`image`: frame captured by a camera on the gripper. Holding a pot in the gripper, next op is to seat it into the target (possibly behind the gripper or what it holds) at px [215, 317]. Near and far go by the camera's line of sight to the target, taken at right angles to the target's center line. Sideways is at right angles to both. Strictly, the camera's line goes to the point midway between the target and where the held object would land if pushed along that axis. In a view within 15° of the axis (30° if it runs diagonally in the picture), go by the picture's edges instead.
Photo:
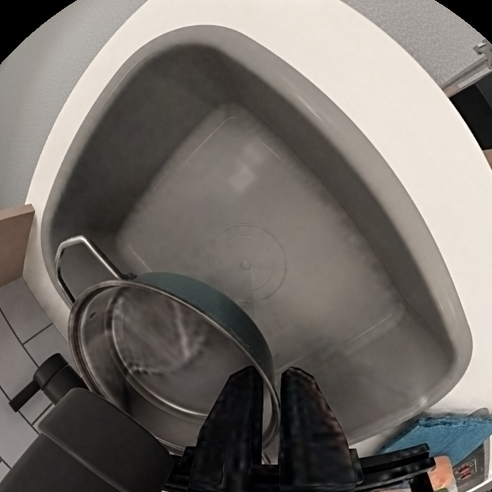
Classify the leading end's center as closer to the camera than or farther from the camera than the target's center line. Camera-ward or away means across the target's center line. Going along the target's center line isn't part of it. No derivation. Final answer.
Farther
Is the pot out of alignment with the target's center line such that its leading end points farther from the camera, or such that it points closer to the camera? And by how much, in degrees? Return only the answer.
Farther, 1°
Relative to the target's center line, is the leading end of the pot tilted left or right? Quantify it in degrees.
0°
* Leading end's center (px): (183, 356)
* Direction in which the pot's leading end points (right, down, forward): [0.18, -0.38, 0.91]
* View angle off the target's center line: 36°
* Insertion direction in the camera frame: [0.19, -0.39, 0.90]
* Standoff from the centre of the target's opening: 4.6 mm
